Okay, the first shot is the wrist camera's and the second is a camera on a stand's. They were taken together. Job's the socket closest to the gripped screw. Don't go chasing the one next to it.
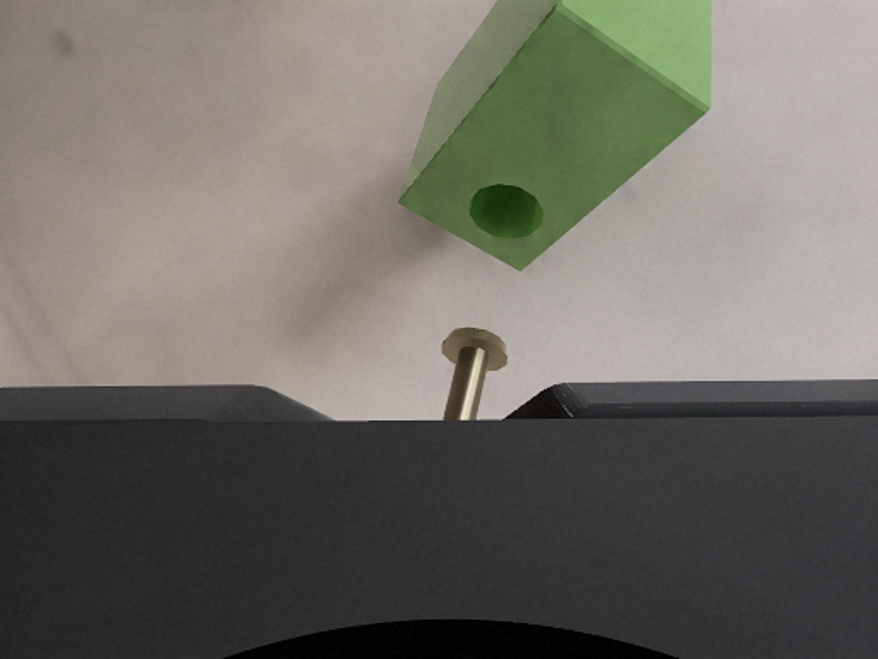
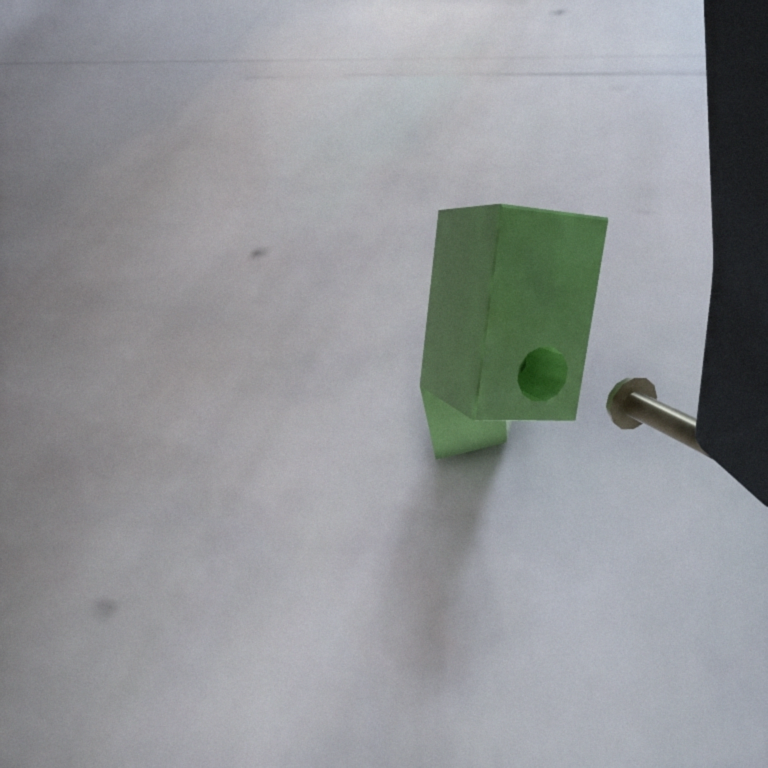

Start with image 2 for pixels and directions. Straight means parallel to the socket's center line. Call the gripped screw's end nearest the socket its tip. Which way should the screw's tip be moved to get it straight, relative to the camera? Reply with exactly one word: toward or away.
away

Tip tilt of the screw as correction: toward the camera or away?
As correction, the tip should be tilted 3° away from the camera.

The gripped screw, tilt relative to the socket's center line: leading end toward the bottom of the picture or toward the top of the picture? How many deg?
up, 4°

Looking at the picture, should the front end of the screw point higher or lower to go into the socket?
lower

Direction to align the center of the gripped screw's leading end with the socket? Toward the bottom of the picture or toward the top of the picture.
down

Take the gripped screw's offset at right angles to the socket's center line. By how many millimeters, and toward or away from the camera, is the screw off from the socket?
1.1 mm toward the camera.
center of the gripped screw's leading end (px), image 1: (478, 337)
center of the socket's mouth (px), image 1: (505, 212)
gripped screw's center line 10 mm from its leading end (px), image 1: (464, 395)
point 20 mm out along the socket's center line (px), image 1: (486, 300)
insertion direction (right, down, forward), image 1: [0.21, -0.79, 0.57]
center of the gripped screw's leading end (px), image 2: (622, 398)
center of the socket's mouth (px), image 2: (542, 374)
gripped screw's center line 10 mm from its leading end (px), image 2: (661, 417)
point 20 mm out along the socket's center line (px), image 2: (596, 395)
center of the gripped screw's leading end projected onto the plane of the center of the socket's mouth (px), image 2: (541, 368)
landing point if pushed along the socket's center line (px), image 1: (507, 205)

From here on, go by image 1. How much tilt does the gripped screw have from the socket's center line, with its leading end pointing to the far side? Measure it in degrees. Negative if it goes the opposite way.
-5

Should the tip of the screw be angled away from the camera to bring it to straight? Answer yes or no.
yes
